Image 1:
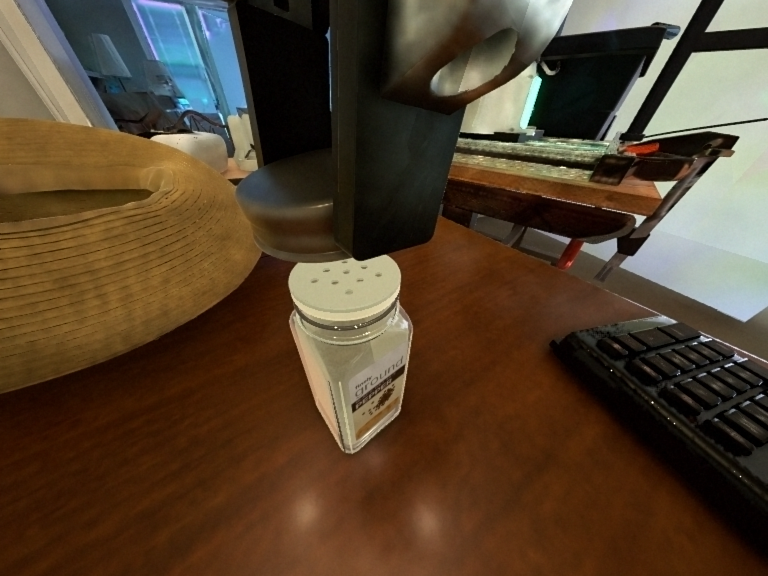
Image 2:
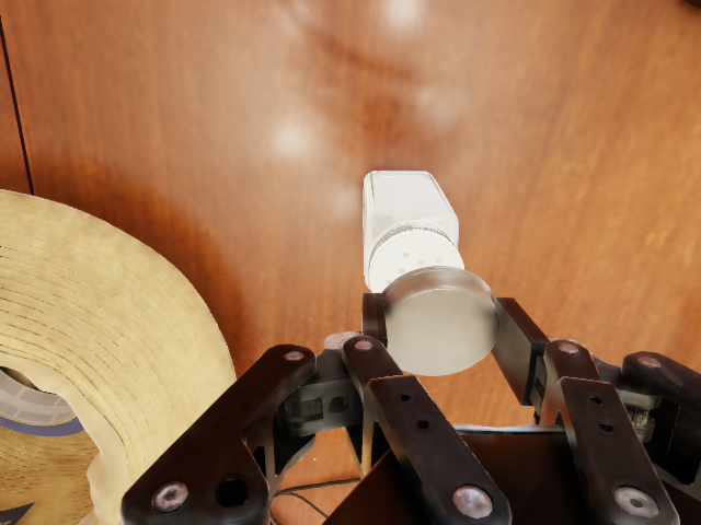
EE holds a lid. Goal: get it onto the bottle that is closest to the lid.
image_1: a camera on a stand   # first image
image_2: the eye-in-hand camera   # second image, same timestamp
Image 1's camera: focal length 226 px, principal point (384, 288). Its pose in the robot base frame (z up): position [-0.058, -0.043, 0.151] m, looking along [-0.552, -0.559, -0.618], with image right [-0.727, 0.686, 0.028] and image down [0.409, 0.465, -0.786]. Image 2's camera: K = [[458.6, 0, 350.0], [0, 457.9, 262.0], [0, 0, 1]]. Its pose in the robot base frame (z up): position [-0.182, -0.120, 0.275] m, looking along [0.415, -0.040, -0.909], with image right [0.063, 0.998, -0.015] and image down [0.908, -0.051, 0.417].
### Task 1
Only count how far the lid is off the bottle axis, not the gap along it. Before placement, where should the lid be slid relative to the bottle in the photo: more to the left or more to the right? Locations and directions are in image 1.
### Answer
It should be slid more to the right.

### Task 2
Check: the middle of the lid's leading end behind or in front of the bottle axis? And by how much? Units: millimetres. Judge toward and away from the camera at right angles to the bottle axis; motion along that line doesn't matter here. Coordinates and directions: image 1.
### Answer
4.7 mm in front

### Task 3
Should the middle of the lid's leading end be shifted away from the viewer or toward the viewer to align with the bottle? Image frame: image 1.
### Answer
away

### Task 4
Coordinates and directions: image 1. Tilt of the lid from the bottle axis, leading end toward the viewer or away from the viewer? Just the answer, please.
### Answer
away

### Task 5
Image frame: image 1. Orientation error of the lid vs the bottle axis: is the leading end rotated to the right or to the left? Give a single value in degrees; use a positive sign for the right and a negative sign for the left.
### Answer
8.1

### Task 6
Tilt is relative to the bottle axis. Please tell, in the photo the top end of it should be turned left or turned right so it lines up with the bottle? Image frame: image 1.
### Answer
right
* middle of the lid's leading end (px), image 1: (337, 214)
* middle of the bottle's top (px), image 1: (346, 271)
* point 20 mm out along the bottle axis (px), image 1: (341, 217)
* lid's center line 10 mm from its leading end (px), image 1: (327, 176)
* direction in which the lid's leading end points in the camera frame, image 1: [0.09, 0.70, 0.70]
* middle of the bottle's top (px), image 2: (417, 278)
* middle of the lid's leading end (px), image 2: (433, 313)
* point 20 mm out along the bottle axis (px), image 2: (423, 302)
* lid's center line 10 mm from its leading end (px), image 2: (437, 332)
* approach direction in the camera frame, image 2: [0.02, -0.42, 0.91]
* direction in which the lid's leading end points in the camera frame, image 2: [0.00, -0.56, 0.83]
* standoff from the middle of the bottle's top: 22.7 mm
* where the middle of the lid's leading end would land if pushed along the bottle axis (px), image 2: (425, 285)
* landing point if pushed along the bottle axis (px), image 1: (343, 279)
